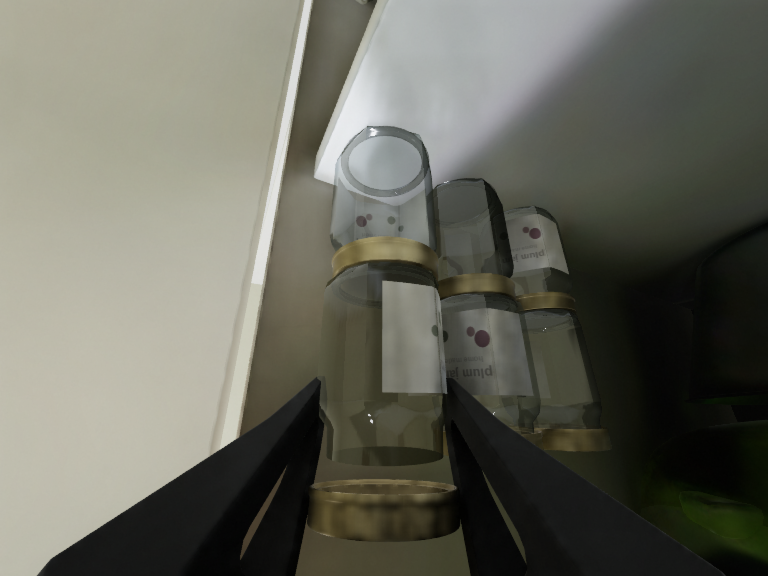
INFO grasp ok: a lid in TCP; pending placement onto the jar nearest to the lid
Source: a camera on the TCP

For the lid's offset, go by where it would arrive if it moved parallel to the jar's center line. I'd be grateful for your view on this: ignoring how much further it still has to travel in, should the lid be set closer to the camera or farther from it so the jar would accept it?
farther

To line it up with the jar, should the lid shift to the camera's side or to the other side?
the other side

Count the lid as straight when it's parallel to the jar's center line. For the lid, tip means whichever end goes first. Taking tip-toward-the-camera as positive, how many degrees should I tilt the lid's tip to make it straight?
8 degrees

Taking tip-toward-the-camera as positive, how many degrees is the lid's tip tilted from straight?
-8 degrees
